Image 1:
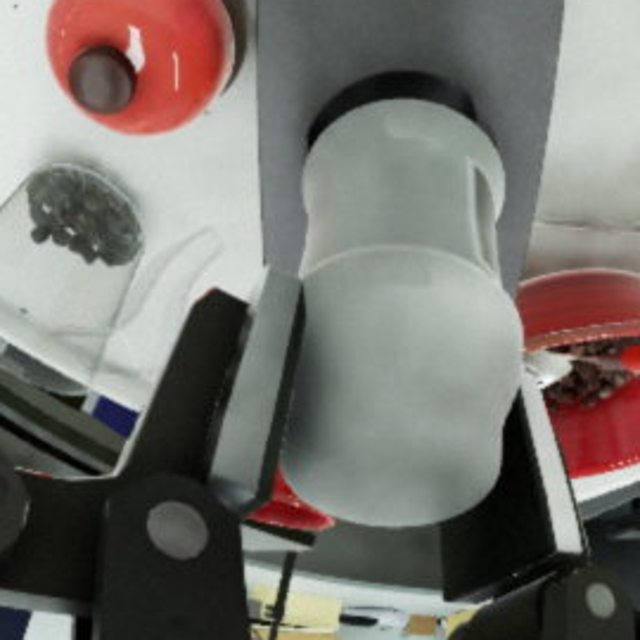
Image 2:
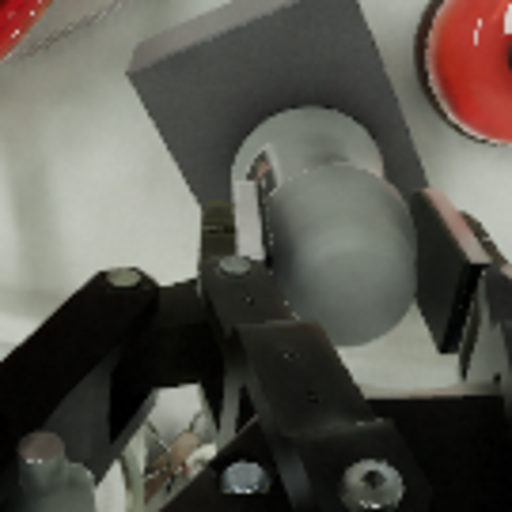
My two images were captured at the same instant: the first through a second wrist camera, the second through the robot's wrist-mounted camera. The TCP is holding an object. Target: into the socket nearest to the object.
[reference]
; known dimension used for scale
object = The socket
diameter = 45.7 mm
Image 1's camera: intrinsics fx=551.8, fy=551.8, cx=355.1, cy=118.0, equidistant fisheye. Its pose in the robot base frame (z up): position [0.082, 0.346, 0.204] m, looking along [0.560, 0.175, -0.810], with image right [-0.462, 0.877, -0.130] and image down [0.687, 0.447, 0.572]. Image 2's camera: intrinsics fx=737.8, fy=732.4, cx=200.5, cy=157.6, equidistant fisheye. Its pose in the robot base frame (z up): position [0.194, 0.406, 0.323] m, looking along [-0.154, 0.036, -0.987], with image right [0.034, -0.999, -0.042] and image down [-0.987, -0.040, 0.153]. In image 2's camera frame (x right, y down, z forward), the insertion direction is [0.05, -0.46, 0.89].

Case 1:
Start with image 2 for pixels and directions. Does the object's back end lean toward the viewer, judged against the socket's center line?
Yes

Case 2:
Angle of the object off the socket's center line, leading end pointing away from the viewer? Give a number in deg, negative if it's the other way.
9

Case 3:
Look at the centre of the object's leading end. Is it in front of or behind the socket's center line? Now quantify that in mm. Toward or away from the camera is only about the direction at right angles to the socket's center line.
In front, 2.2 mm

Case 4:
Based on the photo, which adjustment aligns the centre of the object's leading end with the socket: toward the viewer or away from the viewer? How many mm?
Away, 2.2 mm

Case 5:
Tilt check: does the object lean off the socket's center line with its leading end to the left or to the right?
Left

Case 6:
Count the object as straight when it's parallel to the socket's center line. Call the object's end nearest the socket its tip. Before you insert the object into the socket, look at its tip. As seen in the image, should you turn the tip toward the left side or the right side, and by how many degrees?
The right side, 4 degrees

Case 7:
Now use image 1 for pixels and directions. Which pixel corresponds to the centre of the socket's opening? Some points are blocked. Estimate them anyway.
x=401, y=167

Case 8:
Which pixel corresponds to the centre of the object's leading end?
x=403, y=188

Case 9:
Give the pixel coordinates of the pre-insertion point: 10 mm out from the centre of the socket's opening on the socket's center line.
x=405, y=186

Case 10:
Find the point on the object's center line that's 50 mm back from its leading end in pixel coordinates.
x=395, y=371

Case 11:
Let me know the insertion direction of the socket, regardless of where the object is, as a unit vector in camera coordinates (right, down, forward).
[-0.02, -0.32, 0.95]

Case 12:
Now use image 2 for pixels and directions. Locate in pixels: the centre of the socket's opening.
x=308, y=175

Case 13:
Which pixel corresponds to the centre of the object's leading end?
x=307, y=180

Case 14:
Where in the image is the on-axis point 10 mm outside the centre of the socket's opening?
x=311, y=192

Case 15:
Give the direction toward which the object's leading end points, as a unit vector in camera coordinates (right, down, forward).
[0.00, -0.31, 0.95]

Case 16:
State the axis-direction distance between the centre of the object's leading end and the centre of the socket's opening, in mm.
6.5 mm

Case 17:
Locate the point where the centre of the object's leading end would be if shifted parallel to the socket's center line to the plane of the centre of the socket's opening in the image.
x=305, y=169

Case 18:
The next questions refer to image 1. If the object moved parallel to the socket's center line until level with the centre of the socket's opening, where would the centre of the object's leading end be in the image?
x=400, y=176

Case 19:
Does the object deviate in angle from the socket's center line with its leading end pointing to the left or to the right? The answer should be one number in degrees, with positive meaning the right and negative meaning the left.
8

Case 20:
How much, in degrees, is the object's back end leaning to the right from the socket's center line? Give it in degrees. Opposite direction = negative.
-8
